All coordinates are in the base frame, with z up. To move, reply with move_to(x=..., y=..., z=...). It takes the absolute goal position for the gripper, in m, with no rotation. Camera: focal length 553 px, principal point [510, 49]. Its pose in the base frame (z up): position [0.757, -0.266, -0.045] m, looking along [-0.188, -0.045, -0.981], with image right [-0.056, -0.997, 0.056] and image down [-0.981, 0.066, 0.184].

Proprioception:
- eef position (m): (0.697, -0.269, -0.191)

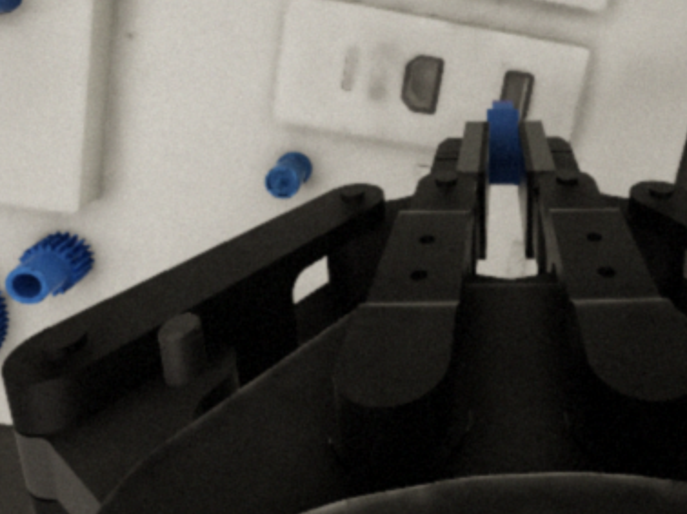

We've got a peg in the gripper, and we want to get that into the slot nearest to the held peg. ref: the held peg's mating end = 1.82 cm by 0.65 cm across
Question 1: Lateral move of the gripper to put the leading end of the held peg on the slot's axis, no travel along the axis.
move_to(x=0.693, y=-0.275, z=-0.191)
